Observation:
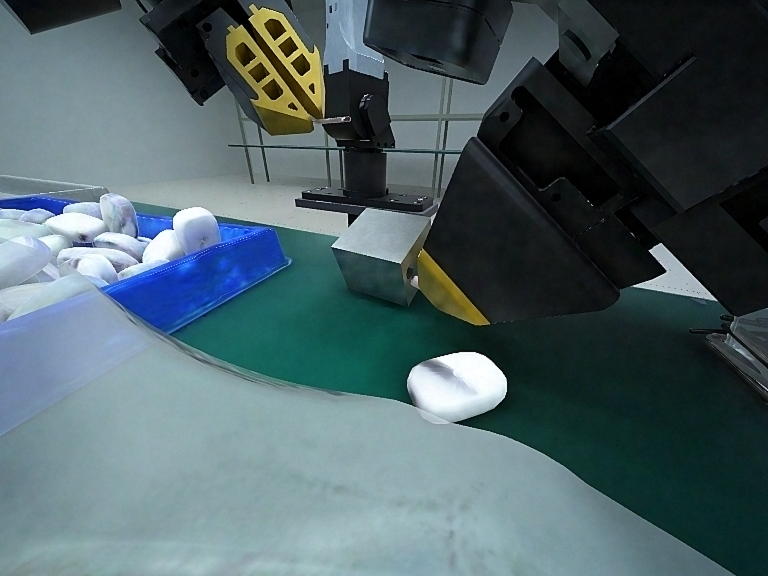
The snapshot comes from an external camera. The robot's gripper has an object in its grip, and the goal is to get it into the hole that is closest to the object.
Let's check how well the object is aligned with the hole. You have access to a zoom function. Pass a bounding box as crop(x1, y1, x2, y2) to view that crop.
crop(370, 220, 470, 320)
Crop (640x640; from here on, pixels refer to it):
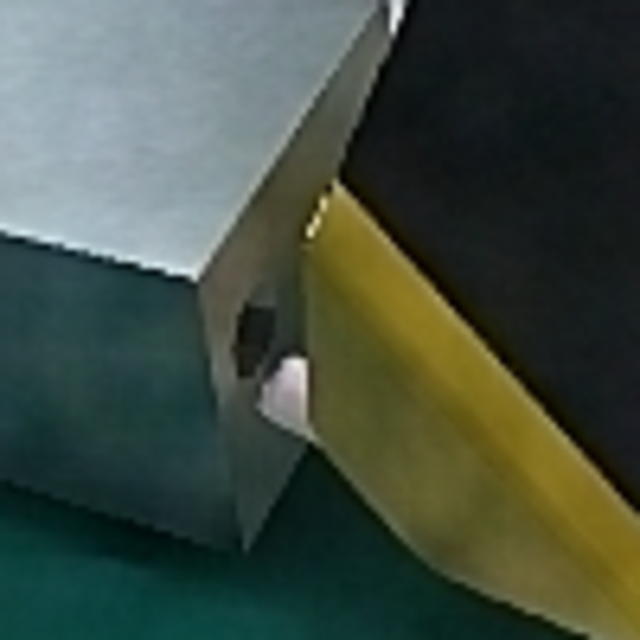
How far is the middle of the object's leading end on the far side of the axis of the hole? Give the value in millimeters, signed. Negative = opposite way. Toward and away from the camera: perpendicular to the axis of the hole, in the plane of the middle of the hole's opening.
-1.6
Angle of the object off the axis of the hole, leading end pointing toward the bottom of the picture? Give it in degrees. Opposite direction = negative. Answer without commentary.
-13
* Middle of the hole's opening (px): (255, 330)
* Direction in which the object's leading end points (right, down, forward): [-0.83, -0.48, 0.31]
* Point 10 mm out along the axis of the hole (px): (369, 358)
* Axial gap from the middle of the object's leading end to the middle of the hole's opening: 3.4 mm
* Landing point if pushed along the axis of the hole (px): (236, 372)
